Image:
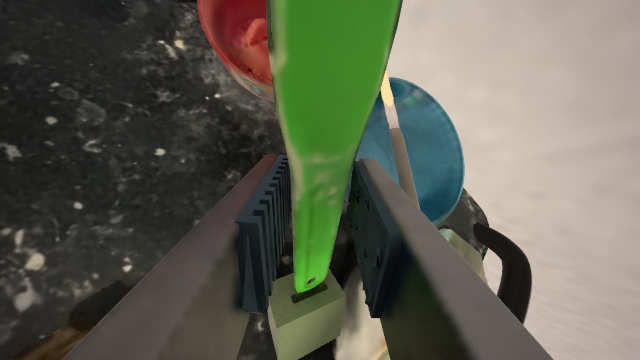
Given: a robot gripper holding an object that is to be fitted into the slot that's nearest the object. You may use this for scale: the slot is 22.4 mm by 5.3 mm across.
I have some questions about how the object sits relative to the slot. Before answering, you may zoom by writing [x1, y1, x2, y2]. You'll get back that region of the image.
[190, 140, 380, 330]
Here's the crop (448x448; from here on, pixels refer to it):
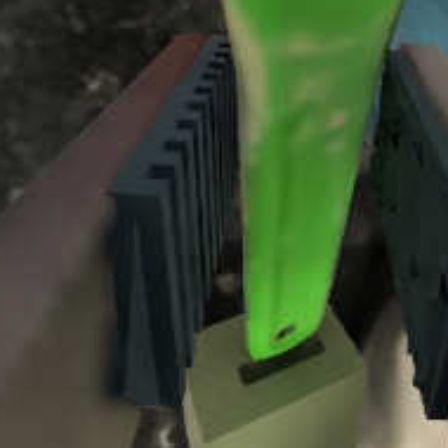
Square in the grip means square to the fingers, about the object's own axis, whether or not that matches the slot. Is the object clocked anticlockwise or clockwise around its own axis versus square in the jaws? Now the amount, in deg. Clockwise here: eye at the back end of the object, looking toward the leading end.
29° anticlockwise
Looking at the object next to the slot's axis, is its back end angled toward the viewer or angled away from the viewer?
toward
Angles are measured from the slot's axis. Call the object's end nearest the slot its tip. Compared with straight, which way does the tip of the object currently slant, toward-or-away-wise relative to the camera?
Away from the camera
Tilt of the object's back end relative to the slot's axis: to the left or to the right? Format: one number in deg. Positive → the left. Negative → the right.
-2
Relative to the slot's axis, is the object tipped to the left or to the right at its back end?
right
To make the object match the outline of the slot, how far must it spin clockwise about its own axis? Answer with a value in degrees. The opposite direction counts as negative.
2
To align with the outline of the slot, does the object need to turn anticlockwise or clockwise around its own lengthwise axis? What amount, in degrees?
2° clockwise
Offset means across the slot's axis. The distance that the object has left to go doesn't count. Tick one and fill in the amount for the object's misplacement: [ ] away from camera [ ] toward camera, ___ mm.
Away from camera, 2.0 mm
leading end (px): (284, 344)
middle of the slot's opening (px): (282, 359)
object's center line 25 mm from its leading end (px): (289, 297)
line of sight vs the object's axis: 22°
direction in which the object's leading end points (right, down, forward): [-0.08, 0.76, 0.64]
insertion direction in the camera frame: [-0.05, 0.90, 0.44]
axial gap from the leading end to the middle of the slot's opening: 2.7 mm
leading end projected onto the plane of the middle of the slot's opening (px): (284, 351)
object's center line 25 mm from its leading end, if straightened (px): (287, 272)
